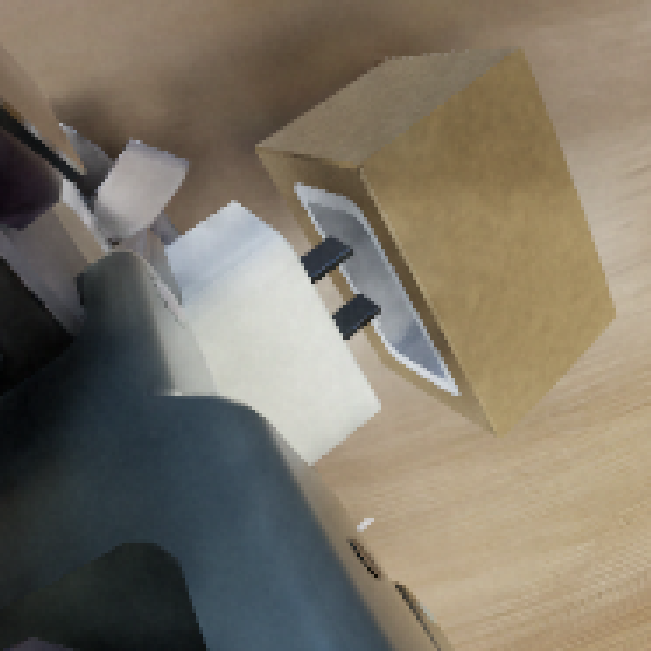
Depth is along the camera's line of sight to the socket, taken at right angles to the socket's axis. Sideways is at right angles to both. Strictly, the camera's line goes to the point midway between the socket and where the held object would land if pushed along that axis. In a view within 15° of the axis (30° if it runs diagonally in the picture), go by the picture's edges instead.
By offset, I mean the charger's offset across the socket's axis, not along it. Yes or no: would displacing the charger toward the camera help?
No
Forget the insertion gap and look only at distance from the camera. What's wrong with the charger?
Too close to the camera.
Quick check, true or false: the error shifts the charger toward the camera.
True
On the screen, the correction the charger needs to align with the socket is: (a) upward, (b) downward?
(b) downward
